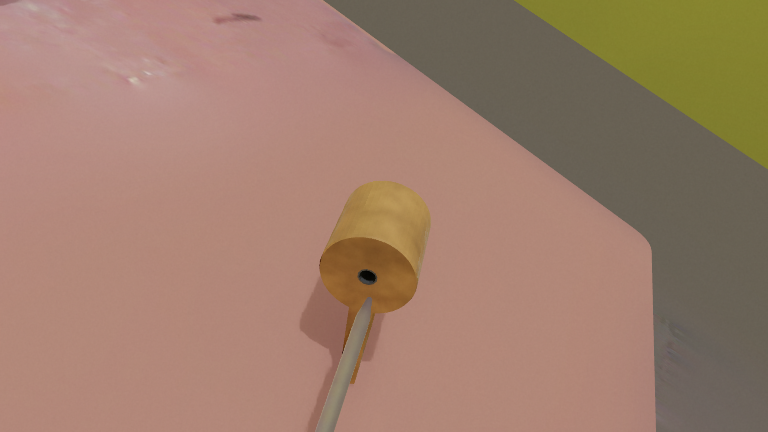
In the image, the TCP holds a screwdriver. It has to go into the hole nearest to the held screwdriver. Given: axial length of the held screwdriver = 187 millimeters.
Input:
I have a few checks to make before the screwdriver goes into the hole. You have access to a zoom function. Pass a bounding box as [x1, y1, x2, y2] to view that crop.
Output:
[300, 260, 430, 390]
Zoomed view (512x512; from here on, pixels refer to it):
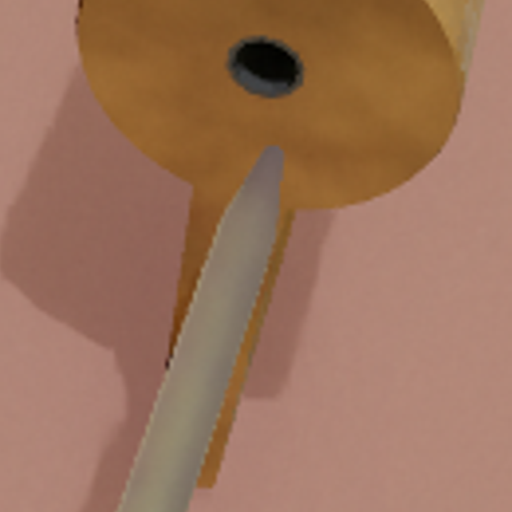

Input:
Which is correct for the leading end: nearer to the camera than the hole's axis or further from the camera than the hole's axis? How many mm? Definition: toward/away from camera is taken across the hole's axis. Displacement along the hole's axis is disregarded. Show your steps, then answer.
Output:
Leading end at (274, 152), hole at (265, 67)
Gap along the axis ≈ 3.5 mm
Pushed straight in, it lands at (284, 121)
Its miss has a component of 45.1 px further from the camera
Scale that way ≈ 9.9 px/mm
Offset = 45.1 / 9.9 = 4.6 mm
Answer: 4.6 mm further

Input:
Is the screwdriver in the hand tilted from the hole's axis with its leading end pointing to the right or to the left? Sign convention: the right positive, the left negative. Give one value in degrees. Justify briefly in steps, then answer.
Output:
Leading end at (274, 152)
30 mm back along its center line: (161, 485)
If it were straight, that would be at (168, 480)
The difference has a component of 5.4 px to the left
At about 16.03 px/mm, that's 5.4 / 16.03 = 0.3 mm
Its tail end leans asin(0.3 / 30) = 1° that way, so its leading end points to the right
Answer: +1

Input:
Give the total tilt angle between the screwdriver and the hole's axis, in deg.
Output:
2

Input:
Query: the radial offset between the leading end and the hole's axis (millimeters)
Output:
5.2
